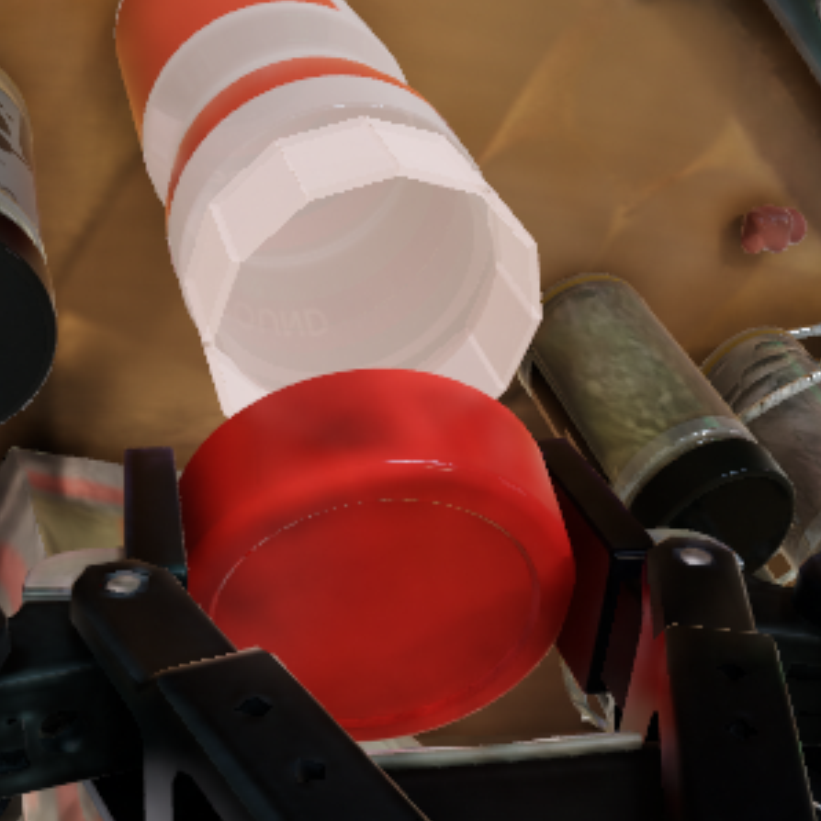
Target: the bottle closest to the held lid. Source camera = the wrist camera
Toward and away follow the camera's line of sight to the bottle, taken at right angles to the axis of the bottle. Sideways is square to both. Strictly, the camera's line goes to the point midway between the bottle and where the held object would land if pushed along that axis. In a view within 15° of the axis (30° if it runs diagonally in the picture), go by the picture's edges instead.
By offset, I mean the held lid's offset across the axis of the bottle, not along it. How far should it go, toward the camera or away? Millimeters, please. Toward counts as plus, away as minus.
+23 mm

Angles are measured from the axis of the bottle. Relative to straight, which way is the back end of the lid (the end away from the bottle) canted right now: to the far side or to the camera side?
Camera side

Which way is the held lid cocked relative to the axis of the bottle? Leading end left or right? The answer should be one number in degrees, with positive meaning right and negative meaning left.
8

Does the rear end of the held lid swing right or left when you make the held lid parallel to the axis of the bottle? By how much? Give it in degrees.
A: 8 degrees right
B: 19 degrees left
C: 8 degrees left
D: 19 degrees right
A
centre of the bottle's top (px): (380, 329)
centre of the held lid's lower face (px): (360, 523)
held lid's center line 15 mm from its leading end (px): (373, 600)

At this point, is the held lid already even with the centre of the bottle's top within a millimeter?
no
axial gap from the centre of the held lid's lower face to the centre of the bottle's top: 10 mm
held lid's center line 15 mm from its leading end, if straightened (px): (389, 600)
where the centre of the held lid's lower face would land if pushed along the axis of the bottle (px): (343, 479)
